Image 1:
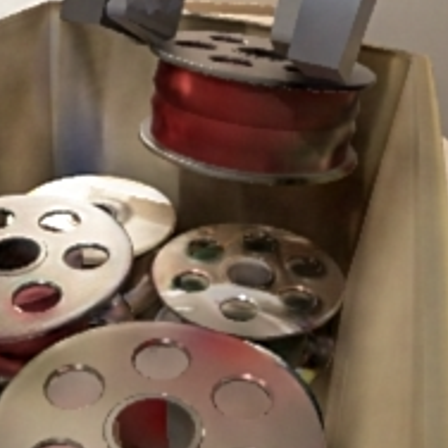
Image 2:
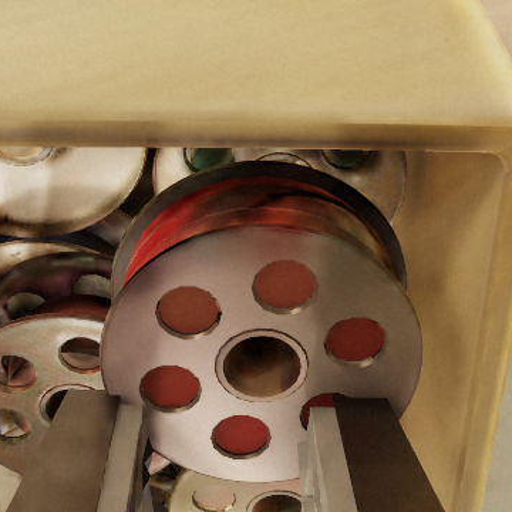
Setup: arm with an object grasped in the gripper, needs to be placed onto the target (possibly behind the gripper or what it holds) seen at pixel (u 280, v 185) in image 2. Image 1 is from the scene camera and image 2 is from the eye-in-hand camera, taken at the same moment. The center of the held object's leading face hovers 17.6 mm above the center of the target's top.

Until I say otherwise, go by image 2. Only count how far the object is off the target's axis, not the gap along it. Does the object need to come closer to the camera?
No.

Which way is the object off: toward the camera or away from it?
Toward the camera, 1 mm.

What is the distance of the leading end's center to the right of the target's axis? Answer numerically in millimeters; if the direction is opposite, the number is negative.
-2

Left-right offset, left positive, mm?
2 mm

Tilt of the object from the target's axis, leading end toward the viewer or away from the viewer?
away

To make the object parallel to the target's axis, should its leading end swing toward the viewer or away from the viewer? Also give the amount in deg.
toward, 5.5°
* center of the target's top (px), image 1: (249, 271)
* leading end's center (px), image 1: (248, 143)
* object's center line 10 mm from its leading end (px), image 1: (262, 62)
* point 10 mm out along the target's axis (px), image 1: (256, 205)
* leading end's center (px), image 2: (259, 290)
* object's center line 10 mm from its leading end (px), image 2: (261, 358)
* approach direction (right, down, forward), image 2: [-0.01, -0.67, 0.74]
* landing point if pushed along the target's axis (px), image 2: (260, 180)
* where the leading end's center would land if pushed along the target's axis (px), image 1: (236, 266)

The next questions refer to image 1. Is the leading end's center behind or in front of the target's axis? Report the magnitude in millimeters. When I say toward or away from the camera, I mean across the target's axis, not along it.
behind, 1 mm

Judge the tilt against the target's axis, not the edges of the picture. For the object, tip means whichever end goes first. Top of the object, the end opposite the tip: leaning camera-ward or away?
Away

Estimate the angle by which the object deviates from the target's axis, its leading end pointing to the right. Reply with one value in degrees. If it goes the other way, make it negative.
-2.3
